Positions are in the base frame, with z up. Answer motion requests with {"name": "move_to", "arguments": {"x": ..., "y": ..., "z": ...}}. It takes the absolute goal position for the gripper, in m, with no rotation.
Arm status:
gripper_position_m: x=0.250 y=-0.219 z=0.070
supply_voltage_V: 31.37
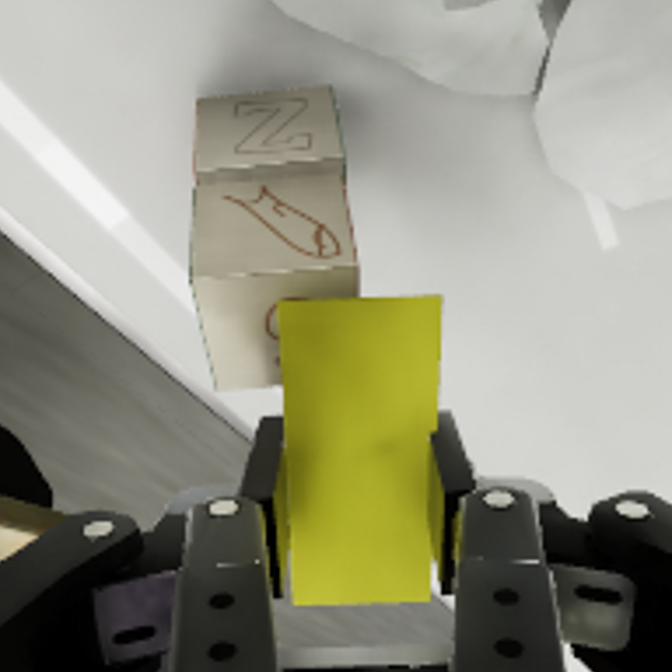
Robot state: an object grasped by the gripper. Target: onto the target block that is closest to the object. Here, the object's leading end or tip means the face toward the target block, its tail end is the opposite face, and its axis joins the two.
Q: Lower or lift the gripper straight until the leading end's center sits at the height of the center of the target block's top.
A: {"name": "move_to", "arguments": {"x": 0.250, "y": -0.219, "z": 0.063}}
